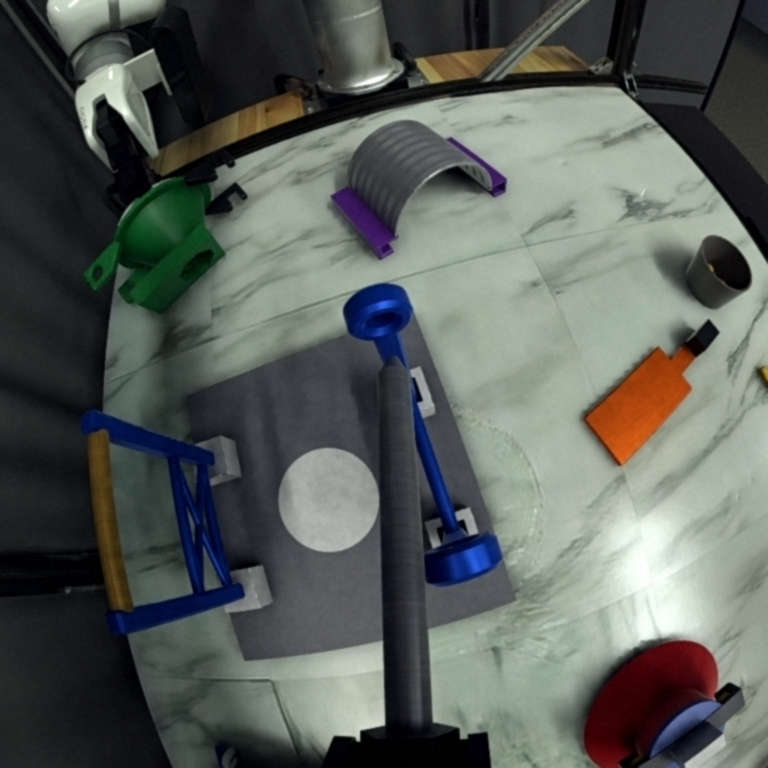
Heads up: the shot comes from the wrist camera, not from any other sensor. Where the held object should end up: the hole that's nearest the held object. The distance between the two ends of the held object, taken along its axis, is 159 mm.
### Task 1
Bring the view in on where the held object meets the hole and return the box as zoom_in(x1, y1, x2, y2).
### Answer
zoom_in(320, 270, 490, 440)
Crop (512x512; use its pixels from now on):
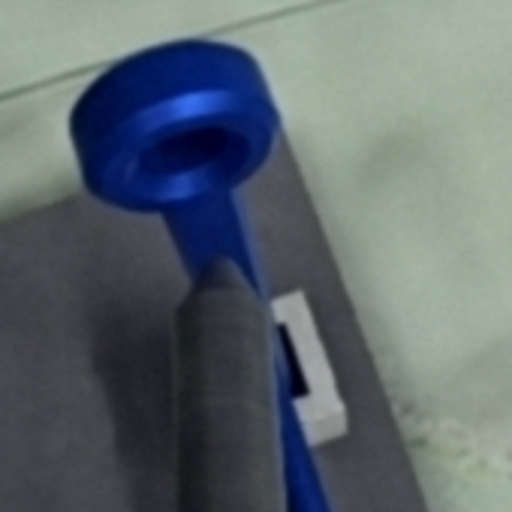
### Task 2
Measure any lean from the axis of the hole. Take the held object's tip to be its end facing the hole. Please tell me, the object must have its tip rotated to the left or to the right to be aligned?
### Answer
To the left.
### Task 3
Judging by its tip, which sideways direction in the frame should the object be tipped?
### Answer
Left
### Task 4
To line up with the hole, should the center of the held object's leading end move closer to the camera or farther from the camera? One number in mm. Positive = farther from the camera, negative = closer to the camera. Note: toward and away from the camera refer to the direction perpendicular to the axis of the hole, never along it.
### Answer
0
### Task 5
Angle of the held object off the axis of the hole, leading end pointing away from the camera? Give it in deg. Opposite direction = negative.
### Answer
21
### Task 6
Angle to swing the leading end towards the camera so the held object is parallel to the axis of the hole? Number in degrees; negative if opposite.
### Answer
21
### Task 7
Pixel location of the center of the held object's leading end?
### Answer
(218, 266)
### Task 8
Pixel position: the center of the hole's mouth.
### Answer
(187, 165)
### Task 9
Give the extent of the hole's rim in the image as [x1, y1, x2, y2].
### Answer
[128, 129, 245, 198]
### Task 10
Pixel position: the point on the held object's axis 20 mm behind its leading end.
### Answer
(224, 390)
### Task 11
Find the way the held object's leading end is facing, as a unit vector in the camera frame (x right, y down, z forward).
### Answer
[-0.02, -0.77, 0.64]
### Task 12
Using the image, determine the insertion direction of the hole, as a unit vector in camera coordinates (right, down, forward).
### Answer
[-0.29, -0.89, 0.35]
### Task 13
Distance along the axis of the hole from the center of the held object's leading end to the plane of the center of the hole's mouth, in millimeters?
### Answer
15 mm
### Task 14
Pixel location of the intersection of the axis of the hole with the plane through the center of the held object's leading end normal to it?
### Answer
(222, 265)
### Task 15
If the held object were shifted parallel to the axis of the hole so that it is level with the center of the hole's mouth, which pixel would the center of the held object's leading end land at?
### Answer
(183, 165)
